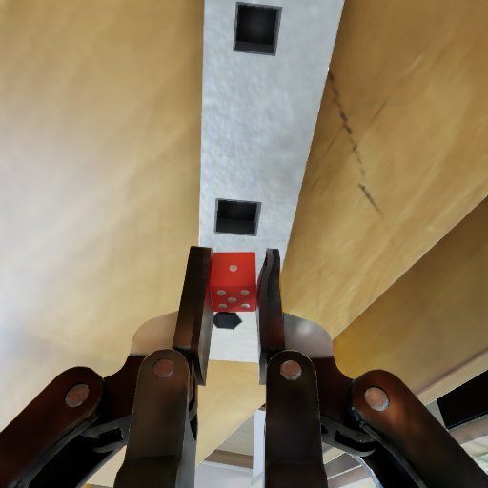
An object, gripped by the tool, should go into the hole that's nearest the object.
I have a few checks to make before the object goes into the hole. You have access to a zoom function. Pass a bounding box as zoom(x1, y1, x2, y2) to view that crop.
zoom(180, 160, 350, 330)
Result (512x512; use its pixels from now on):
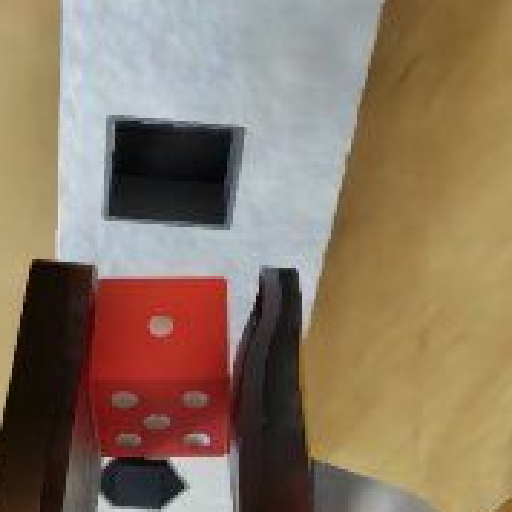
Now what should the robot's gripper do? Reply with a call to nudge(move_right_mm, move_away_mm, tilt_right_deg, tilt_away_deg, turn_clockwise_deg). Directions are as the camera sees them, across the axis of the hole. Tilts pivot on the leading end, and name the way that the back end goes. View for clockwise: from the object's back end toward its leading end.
nudge(0.0, -3.1, -1, -4, 6)
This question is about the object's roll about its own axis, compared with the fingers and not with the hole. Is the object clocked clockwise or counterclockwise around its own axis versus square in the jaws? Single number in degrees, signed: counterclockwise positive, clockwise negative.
0
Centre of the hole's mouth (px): (171, 175)
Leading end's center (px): (164, 317)
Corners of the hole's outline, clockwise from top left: (113, 119), (239, 130), (225, 226), (107, 216)
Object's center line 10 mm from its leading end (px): (162, 389)
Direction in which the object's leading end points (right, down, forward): [0.01, -0.72, 0.69]
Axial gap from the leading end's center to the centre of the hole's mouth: 22 mm
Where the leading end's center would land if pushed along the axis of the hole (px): (170, 194)
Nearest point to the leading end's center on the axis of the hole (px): (165, 298)
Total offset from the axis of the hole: 3 mm
